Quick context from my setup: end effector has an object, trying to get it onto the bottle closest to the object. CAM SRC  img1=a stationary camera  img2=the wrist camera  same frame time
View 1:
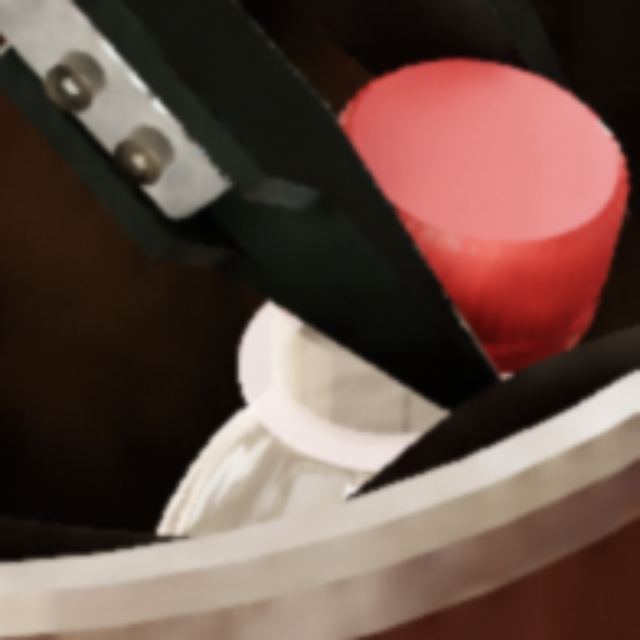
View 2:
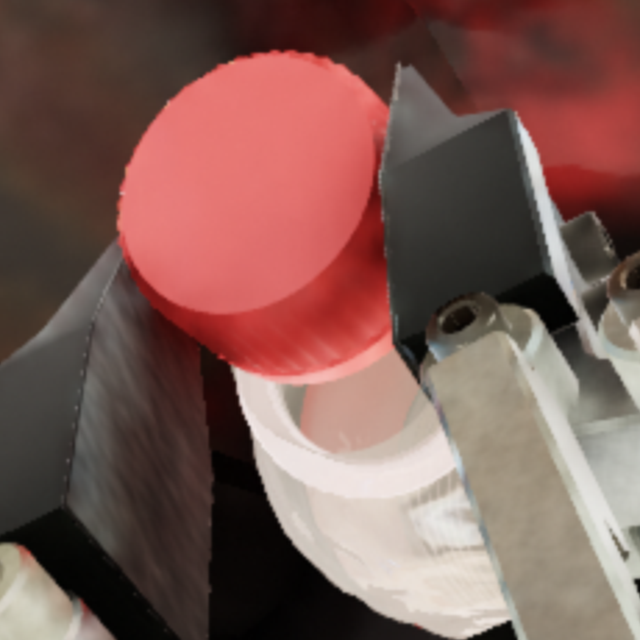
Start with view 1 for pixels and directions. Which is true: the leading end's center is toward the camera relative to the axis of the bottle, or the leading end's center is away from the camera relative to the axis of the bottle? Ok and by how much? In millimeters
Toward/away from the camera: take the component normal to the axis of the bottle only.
toward, 5.8 mm

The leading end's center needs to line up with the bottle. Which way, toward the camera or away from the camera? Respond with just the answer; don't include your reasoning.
away

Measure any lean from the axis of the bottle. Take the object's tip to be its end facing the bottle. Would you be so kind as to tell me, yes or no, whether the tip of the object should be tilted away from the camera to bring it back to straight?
No

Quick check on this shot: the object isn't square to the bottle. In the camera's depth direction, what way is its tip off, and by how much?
Away from the camera, 2°

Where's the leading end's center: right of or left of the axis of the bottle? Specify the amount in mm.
right, 6.1 mm

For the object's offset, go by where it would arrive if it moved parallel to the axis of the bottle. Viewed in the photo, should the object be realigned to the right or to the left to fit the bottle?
Left

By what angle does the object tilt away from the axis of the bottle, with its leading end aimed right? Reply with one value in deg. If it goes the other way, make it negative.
-9
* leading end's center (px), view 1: (451, 272)
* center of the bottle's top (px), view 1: (390, 359)
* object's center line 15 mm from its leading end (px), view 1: (479, 167)
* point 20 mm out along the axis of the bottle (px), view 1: (394, 217)
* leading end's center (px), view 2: (315, 246)
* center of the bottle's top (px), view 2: (366, 354)
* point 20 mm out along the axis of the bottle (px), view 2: (310, 319)
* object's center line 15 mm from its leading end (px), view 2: (255, 191)
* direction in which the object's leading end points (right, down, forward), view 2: [0.42, 0.39, 0.82]
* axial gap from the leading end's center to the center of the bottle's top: 17.6 mm
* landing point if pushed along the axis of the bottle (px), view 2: (363, 283)
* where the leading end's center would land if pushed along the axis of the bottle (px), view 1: (446, 397)
